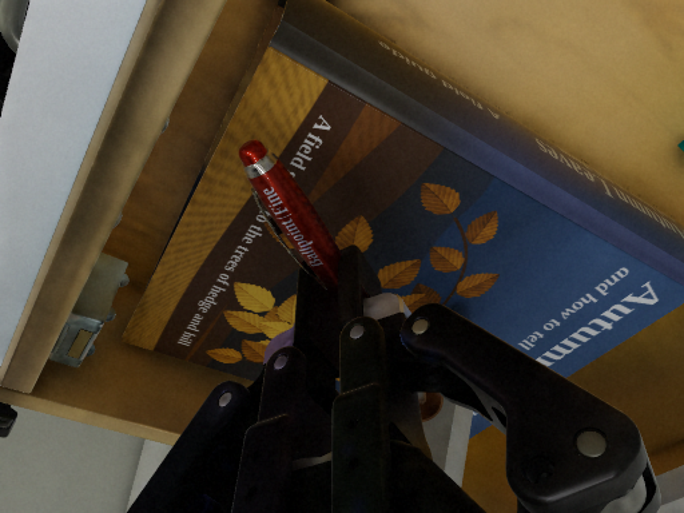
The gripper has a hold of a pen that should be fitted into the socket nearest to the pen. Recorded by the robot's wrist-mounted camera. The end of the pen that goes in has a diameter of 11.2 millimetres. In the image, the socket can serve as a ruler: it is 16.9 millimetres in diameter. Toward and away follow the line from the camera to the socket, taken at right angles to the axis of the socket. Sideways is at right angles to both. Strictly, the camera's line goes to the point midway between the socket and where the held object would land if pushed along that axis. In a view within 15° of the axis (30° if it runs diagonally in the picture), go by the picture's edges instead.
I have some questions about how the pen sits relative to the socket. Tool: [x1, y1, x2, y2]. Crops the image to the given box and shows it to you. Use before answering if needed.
[330, 330, 470, 470]
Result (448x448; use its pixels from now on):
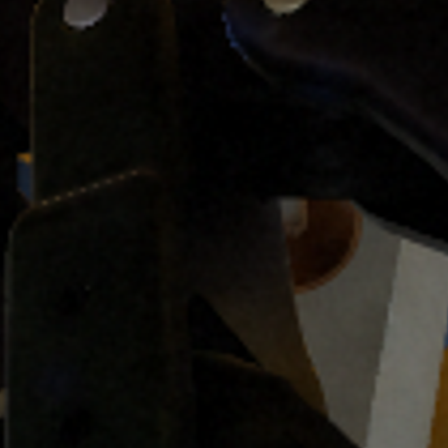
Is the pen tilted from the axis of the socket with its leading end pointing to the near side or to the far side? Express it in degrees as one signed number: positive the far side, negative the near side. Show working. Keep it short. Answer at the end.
Leading end at (295,225)
10 mm back along its center line: (266,184)
If it were straight, that would be at (271,189)
The difference has a component of 7.0 px to the far side
At about 6.54 px/mm, that's 7.0 / 6.54 = 1.1 mm
Its tail end leans asin(1.1 / 10) = 6° that way, so its leading end points to the near side
Final answer: -6
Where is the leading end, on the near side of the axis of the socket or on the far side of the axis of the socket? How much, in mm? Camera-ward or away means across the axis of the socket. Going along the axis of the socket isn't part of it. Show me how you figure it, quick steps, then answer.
Leading end at (295,225), socket at (294,228)
Gap along the axis ≈ 3.5 mm
Pushed straight in, it lands at (303,237)
Its miss has a component of 11.7 px to the near side
Scale that way ≈ 6.47 px/mm
Offset = 11.7 / 6.47 = 1.8 mm
Final answer: 1.8 mm to the near side
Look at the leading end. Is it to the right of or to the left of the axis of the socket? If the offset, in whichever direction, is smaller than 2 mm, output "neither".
neither
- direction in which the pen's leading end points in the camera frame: [0.46, 0.70, 0.54]
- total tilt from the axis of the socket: 6°
